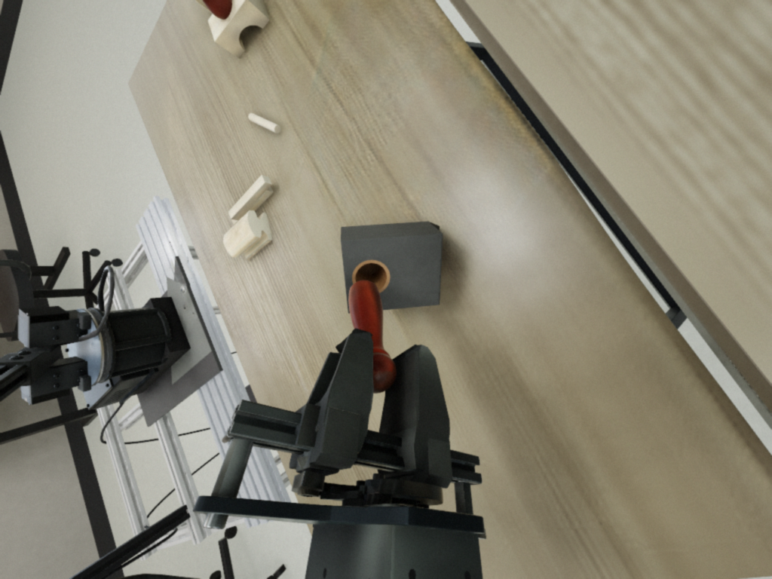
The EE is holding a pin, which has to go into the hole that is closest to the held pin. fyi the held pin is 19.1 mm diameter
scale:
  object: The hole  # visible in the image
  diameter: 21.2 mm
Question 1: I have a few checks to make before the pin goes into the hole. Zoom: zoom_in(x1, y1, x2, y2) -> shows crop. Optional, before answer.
zoom_in(280, 230, 450, 400)
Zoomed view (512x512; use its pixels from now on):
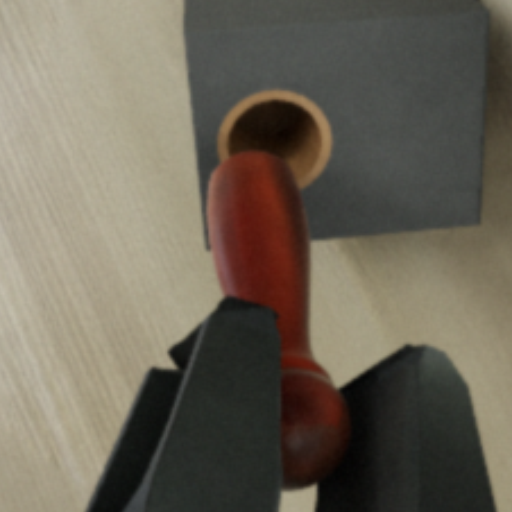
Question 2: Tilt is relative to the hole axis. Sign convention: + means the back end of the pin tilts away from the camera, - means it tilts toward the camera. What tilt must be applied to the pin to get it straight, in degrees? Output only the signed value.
-9
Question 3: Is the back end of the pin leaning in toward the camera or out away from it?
away
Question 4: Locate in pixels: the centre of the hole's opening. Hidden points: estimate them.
(275, 144)
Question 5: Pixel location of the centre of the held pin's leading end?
(252, 185)
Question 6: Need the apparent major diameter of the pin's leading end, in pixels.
88 px
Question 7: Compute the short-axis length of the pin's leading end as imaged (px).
72 px
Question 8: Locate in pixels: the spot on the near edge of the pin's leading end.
(244, 149)
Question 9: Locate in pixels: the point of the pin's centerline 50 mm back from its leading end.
(277, 361)
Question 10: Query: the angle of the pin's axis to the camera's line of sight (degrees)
34°
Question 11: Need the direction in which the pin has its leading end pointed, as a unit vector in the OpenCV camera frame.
[-0.14, -0.55, 0.82]
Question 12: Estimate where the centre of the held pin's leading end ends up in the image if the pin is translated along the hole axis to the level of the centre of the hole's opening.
(246, 149)
